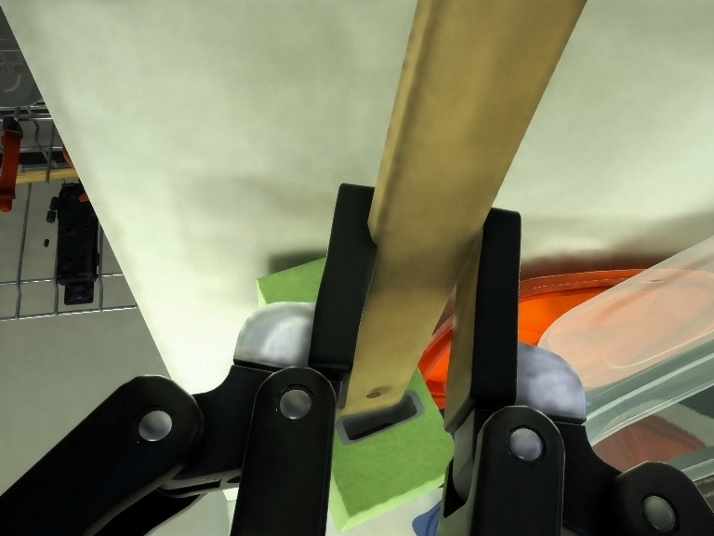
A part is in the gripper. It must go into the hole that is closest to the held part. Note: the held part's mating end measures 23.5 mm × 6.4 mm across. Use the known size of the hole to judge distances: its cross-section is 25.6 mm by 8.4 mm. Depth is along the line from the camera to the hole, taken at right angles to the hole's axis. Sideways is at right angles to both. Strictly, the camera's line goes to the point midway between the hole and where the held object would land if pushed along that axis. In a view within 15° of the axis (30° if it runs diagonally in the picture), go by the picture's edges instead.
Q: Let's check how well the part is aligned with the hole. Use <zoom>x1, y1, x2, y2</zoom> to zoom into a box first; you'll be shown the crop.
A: <zoom>210, 250, 440, 480</zoom>
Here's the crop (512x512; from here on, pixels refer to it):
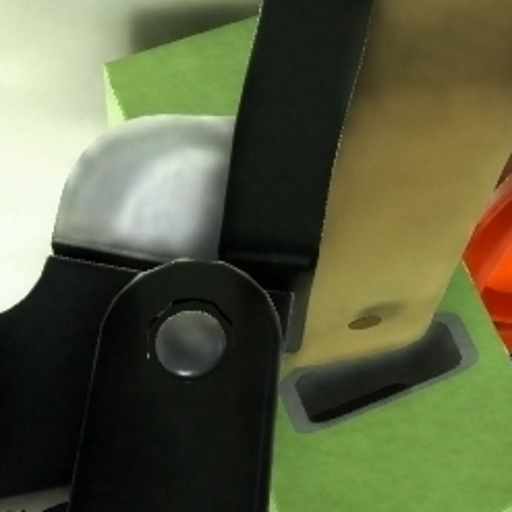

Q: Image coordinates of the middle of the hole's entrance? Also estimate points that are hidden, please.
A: (379, 370)

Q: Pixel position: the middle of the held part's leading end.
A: (338, 340)

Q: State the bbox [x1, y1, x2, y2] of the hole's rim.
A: [290, 314, 466, 428]

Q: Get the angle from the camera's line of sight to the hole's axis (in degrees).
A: 18

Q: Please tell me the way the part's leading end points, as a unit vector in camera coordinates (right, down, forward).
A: [-0.10, 0.51, 0.85]

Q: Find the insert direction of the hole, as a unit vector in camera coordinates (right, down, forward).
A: [-0.10, 0.49, 0.87]

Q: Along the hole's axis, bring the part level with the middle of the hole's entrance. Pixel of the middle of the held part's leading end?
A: (328, 365)

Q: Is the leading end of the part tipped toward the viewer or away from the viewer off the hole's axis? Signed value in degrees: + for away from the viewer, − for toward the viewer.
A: -1

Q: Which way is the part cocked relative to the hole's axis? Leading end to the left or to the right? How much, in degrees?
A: 1° right

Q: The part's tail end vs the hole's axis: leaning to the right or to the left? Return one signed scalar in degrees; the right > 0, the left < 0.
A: -1

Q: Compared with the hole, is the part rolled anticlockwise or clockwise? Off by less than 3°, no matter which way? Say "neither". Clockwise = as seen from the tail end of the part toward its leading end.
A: clockwise

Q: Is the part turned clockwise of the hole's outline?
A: Yes.
